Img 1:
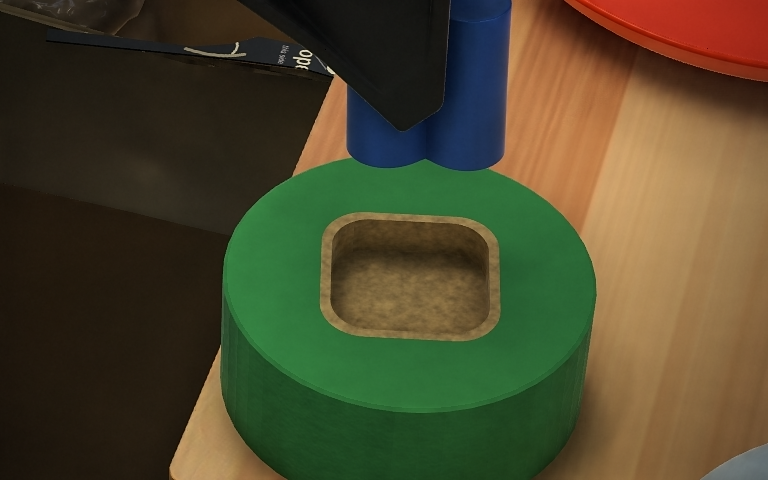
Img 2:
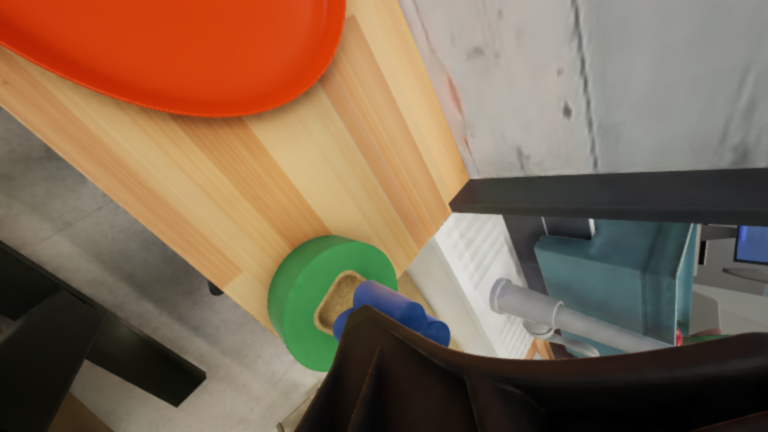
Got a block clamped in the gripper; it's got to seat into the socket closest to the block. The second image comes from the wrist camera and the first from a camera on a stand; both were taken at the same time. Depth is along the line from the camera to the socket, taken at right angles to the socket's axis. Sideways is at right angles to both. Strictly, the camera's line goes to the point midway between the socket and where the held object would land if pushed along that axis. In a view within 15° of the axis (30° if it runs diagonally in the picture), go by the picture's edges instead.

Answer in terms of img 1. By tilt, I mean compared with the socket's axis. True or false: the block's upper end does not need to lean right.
false

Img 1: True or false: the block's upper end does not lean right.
true

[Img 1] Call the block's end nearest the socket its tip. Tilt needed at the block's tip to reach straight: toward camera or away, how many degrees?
Away, 8°

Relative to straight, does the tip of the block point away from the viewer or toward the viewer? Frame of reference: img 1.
toward

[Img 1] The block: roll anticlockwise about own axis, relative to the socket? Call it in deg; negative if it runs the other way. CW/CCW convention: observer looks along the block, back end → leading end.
-2

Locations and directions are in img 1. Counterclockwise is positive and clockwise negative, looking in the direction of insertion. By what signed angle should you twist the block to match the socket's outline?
+2°

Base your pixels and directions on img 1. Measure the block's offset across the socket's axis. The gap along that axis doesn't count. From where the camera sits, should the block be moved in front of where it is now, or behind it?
in front

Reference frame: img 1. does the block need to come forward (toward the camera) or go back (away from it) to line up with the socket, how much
forward, 11.5 mm

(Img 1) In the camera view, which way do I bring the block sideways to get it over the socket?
To the left

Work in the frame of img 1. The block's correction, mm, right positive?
-0.9 mm
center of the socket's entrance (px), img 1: x=410, y=275
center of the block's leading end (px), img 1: x=426, y=127
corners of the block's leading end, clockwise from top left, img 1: x=351, y=83, x=505, y=88, x=504, y=173, x=344, y=167
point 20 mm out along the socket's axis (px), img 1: x=415, y=212
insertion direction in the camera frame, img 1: [-0.05, 0.73, 0.68]
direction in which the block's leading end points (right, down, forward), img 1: [-0.02, 0.82, 0.57]
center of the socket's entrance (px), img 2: x=349, y=306
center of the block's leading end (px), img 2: x=370, y=318
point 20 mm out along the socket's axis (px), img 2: x=365, y=317
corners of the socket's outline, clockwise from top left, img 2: x=345, y=269, x=380, y=293, x=353, y=341, x=312, y=321
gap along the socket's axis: 36.4 mm
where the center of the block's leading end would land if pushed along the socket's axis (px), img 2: x=338, y=297
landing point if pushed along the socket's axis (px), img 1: x=416, y=242
